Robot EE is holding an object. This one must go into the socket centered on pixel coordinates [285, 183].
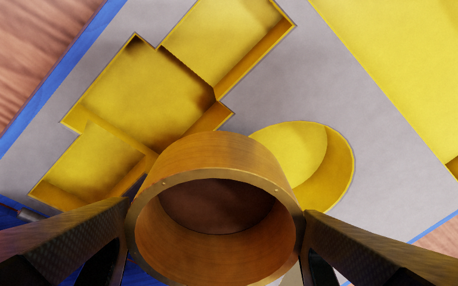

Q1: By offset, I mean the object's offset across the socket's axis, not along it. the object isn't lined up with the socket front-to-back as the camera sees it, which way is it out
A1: forward, toward the camera
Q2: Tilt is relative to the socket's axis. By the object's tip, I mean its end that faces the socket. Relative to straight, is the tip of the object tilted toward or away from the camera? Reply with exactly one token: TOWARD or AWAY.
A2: AWAY
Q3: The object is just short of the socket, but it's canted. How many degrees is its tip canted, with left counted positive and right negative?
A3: -7.8°
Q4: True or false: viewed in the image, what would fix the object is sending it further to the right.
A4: True
